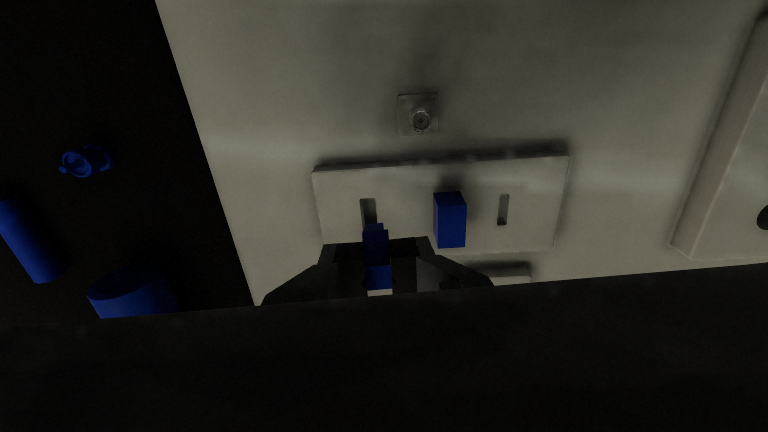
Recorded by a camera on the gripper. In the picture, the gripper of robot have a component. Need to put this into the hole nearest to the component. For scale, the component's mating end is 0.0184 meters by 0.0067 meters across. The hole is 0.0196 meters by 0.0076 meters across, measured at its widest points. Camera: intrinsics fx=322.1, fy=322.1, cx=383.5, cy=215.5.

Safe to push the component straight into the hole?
No. Swing the component's back end 3° to the left and 4° away from the viewer, pivoting on its leading end. Move the component 4.5 mm to the left and 0.8 mm away from the viewer. Then push it straight in.
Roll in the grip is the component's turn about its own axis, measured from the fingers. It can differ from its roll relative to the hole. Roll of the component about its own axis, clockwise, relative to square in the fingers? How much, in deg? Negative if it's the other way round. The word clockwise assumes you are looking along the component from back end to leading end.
0
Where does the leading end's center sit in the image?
(376, 243)
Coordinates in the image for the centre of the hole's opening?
(369, 216)
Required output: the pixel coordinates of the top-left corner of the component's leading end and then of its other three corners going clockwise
(366, 224), (383, 222), (386, 261), (370, 263)
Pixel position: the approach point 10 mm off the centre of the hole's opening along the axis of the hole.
(368, 226)
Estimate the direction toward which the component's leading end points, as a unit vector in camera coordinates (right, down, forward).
[-0.04, -0.39, 0.92]
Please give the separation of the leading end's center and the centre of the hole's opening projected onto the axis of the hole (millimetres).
25.3 mm
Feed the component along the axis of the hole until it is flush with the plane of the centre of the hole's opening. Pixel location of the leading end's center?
(378, 216)
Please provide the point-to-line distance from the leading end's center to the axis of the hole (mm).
4.6 mm
